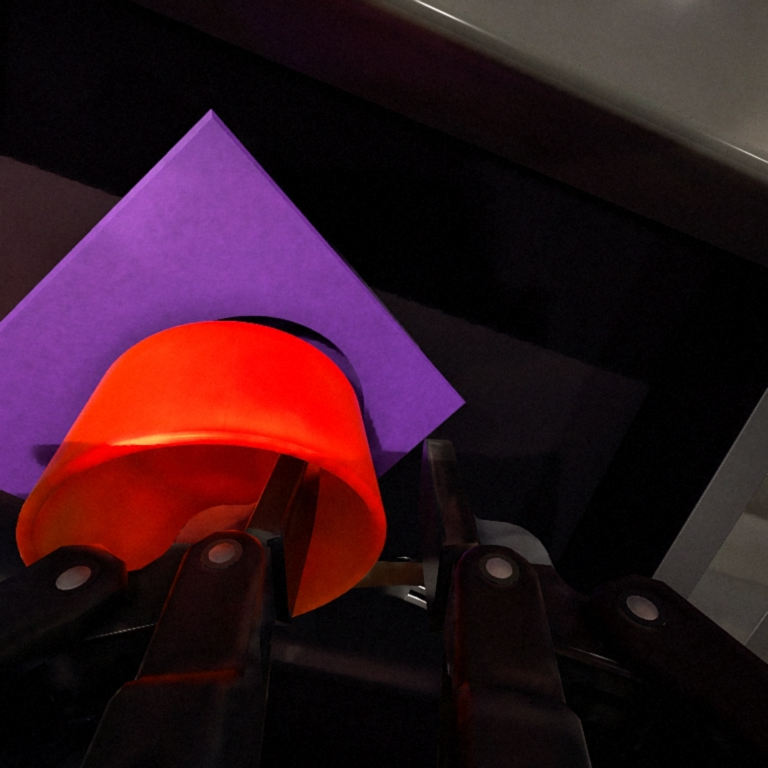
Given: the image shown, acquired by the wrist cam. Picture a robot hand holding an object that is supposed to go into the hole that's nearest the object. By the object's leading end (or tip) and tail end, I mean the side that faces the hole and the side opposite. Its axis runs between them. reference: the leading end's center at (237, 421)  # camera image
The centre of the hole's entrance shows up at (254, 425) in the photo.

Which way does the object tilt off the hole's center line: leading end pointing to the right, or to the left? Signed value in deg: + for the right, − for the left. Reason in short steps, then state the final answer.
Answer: Leading end at (237, 421)
20 mm back along its center line: (228, 490)
If it were straight, that would be at (243, 475)
The difference has a component of 16.8 px to the left
At about 5.36 px/mm, that's 16.8 / 5.36 = 3.1 mm
Its tail end leans asin(3.1 / 20) = 9° that way, so its leading end points to the right
Answer: 9
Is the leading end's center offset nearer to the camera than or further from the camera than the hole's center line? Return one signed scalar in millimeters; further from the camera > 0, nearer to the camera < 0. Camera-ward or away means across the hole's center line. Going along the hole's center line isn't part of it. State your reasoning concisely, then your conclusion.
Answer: Leading end at (237, 421), hole at (254, 425)
Gap along the axis ≈ 8.9 mm
Pushed straight in, it lands at (236, 402)
Its miss has a component of 24.6 px nearer to the camera
Scale that way ≈ 3.34 px/mm
Offset = 24.6 / 3.34 = 7.4 mm
Answer: -7.4
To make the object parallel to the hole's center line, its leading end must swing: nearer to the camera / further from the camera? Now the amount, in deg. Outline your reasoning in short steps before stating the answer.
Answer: Leading end at (237, 421)
20 mm back along its center line: (228, 490)
If it were straight, that would be at (243, 475)
The difference has a component of 14.0 px further from the camera
At about 3.93 px/mm, that's 14.0 / 3.93 = 3.6 mm
Its tail end leans asin(3.6 / 20) = 10° that way, so its leading end points nearer to the camera
Answer: further, 10 degrees
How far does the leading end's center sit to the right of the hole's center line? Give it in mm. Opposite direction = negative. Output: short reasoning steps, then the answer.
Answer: Leading end at (237, 421), hole at (254, 425)
Gap along the axis ≈ 8.9 mm
Pushed straight in, it lands at (236, 402)
Its miss has a component of 15.0 px to the left
Scale that way ≈ 4.11 px/mm
Offset = 15.0 / 4.11 = 3.6 mm
Answer: -3.6
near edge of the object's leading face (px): (219, 316)
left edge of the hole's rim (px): (125, 442)
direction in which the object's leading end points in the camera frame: [-0.15, -0.63, 0.76]
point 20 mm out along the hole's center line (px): (261, 473)
